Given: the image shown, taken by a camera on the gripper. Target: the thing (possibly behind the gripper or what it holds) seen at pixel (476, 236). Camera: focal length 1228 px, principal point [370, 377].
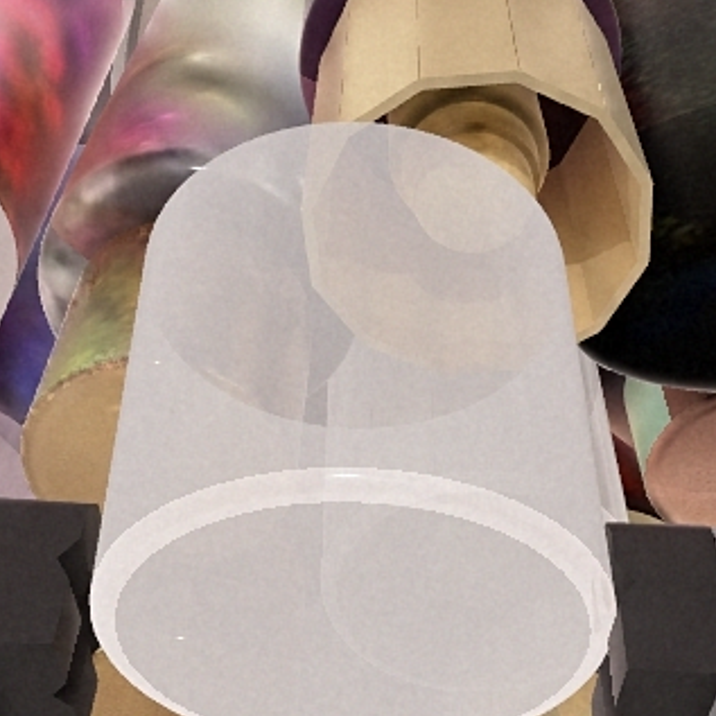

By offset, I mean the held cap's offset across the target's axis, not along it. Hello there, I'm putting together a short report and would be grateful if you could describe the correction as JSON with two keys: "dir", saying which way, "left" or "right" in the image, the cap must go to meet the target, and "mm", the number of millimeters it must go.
{"dir": "right", "mm": 15}
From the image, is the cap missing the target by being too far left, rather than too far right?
Yes
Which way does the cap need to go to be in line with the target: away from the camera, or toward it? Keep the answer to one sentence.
It needs to go toward the camera.
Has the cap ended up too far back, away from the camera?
Yes
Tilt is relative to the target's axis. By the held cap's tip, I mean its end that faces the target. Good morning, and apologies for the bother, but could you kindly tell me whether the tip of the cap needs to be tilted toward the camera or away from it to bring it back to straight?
Away
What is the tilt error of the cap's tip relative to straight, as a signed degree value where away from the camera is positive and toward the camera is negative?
-10°
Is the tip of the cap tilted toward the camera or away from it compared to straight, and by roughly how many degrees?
Toward the camera, 10°
